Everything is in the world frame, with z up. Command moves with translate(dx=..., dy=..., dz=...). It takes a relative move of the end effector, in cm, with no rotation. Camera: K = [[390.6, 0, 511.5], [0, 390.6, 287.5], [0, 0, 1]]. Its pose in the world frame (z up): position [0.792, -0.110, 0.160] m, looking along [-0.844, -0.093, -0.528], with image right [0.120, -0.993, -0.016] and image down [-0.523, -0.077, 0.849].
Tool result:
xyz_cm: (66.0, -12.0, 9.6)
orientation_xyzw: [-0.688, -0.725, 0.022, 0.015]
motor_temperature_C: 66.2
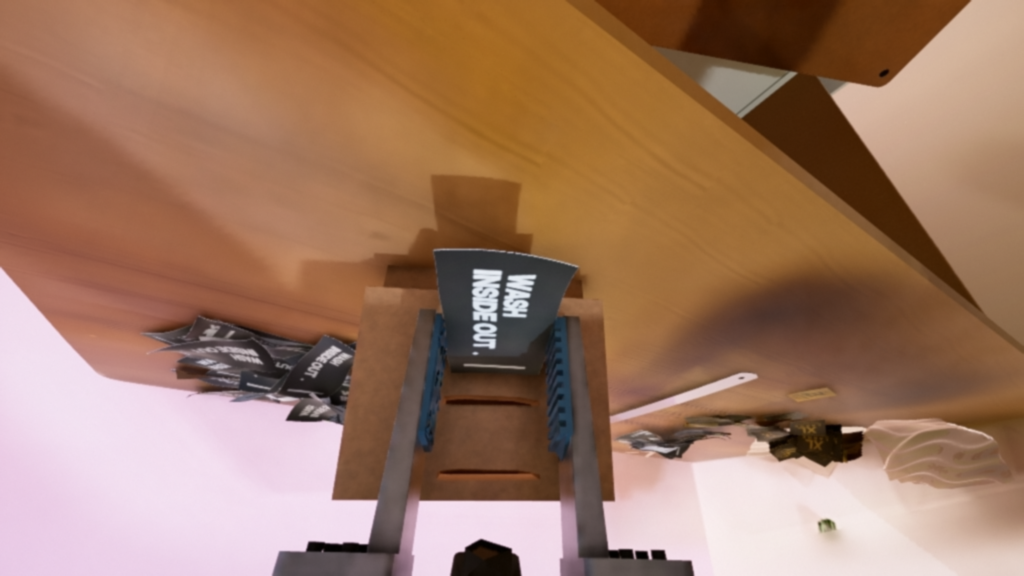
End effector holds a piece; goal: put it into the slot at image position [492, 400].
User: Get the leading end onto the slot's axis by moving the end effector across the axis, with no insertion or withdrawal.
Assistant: translate(dx=-0.2, dy=0.1, dz=1.1)
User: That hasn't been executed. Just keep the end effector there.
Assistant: translate(dx=0.0, dy=0.0, dz=0.0)
